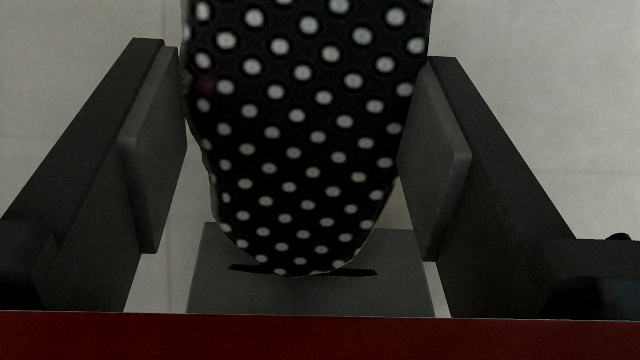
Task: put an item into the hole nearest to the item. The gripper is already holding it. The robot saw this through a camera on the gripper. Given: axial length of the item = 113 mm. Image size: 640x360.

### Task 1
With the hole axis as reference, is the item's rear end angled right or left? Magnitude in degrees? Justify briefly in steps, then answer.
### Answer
Leading end at (294, 276)
50 mm back along its center line: (301, 144)
If it were straight, that would be at (304, 145)
The difference has a component of 3.0 px left
At about 4.1 px/mm, that's 3.0 / 4.1 = 0.7 mm
Its rear end leans asin(0.7 / 50) = 1° that way, so its leading end points right
Answer: left, 1°

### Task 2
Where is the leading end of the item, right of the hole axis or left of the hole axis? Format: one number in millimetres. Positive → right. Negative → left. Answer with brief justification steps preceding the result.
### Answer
Leading end at (294, 276), hole at (303, 270)
Gap along the axis ≈ 0.7 mm
Pushed straight in, it lands at (294, 277)
Its miss has a component of 8.3 px left
Scale that way ≈ 3.22 px/mm
Offset = 8.3 / 3.22 = 2.6 mm
Answer: -2.6

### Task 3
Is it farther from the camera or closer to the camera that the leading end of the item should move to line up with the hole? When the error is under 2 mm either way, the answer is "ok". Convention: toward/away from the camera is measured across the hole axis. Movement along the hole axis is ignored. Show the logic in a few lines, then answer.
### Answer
Leading end at (294, 276), hole at (303, 270)
Gap along the axis ≈ 0.7 mm
Pushed straight in, it lands at (294, 277)
Its miss has a component of 7.5 px closer to the camera
Scale that way ≈ 2.54 px/mm
Offset = 7.5 / 2.54 = 3.0 mm
Answer: farther

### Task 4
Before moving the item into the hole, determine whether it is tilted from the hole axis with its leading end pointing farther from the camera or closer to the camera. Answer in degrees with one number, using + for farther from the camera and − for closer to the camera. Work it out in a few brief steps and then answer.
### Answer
If it were straight, the item would be seen about 39° from end-on
It's seen about 39° from end-on
Its rear end leans 39 - 39 = 0°
Answer: 0

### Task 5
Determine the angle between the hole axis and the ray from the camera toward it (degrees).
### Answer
40°
